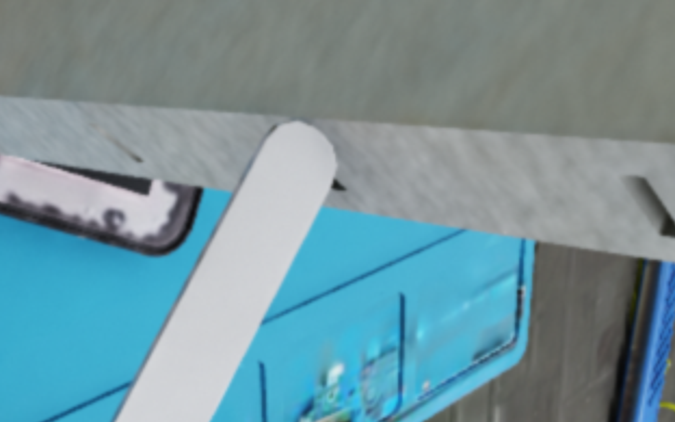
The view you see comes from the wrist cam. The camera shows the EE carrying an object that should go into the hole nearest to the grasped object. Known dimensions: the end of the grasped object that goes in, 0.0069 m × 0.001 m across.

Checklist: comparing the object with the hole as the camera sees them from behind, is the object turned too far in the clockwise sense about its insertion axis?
No
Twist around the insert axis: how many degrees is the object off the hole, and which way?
17°, counterclockwise
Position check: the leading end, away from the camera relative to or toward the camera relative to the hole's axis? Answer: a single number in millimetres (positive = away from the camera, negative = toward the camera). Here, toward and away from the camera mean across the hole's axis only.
-9.1
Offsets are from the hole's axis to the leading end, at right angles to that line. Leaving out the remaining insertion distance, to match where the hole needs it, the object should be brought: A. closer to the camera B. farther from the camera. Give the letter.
B
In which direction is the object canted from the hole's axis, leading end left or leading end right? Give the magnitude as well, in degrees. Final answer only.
0 degrees
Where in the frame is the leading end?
[314, 129]
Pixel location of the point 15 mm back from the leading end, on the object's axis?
[225, 298]
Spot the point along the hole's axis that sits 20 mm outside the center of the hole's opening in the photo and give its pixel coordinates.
[211, 371]
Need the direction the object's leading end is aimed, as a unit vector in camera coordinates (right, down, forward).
[0.46, -0.88, 0.10]
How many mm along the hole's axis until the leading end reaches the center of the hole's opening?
0.4 mm
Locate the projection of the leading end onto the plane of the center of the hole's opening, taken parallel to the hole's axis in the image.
[317, 124]
